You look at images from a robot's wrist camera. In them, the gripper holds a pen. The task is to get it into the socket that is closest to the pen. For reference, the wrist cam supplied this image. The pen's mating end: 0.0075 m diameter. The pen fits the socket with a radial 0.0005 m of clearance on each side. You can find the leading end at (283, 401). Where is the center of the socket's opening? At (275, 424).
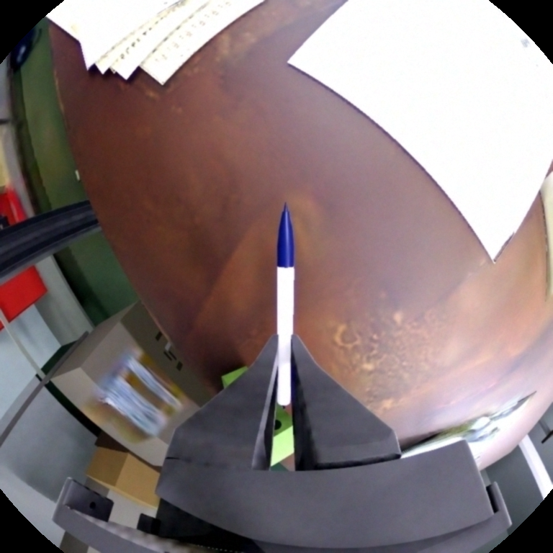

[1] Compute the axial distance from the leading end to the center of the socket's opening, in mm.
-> 29.2 mm

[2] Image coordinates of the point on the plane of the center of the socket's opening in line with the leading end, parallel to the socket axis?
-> (283, 424)

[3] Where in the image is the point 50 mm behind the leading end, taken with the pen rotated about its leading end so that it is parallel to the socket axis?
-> (284, 336)

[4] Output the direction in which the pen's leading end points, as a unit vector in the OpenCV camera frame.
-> [0.00, 0.97, 0.25]

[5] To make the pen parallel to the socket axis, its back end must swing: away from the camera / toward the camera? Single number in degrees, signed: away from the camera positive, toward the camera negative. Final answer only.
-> -11

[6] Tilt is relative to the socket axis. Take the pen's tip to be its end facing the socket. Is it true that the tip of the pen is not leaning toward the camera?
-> No

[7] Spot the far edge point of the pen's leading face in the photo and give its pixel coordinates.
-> (283, 396)

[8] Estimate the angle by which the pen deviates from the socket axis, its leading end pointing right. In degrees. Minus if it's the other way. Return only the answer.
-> 0

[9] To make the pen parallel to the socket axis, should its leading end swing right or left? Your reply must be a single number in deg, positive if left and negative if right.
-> 0
